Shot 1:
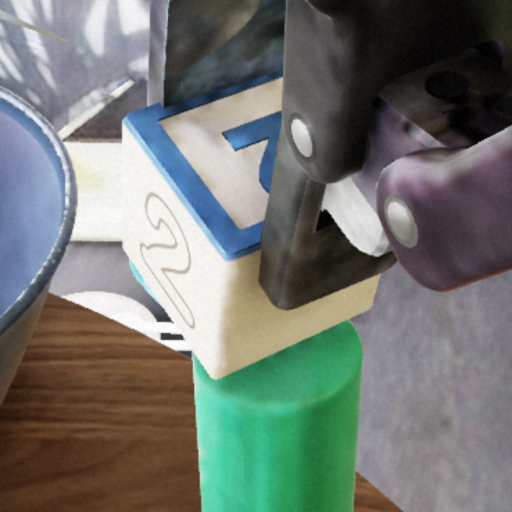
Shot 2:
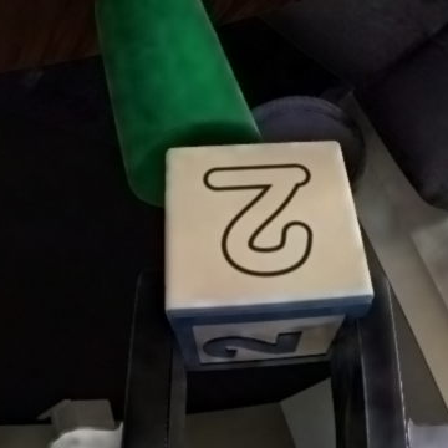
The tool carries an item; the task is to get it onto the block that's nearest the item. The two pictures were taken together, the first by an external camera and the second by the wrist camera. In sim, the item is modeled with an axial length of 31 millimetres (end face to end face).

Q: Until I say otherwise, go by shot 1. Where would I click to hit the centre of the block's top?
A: (277, 345)
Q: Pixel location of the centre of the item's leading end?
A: (246, 279)
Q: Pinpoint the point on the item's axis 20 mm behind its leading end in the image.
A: (256, 198)
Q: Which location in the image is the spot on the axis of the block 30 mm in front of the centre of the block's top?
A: (274, 199)
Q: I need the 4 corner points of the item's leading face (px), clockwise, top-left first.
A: (120, 248), (275, 186), (373, 310), (213, 384)
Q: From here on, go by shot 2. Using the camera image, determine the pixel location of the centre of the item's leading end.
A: (251, 191)
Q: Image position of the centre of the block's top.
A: (198, 169)
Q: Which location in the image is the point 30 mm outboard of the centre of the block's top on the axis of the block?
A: (244, 301)
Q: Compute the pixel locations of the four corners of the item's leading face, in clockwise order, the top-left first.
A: (165, 145), (339, 138), (316, 226), (180, 234)
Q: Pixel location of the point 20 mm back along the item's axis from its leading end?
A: (260, 284)
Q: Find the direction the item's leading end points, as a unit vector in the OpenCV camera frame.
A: [-0.10, -0.82, 0.57]
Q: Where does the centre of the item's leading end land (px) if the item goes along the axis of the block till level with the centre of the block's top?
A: (237, 158)
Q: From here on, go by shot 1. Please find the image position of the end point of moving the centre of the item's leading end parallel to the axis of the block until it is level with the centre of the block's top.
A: (248, 318)
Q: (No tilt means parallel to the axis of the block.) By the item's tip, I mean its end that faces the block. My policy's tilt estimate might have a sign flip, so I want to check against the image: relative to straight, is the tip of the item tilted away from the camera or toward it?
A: The tip is tilted away from the camera.
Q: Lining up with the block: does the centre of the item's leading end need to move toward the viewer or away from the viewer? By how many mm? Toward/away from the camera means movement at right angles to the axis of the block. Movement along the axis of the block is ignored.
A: 7 mm toward
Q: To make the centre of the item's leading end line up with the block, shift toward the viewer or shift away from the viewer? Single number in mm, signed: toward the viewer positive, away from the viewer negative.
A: 7
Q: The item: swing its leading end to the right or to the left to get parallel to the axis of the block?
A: right
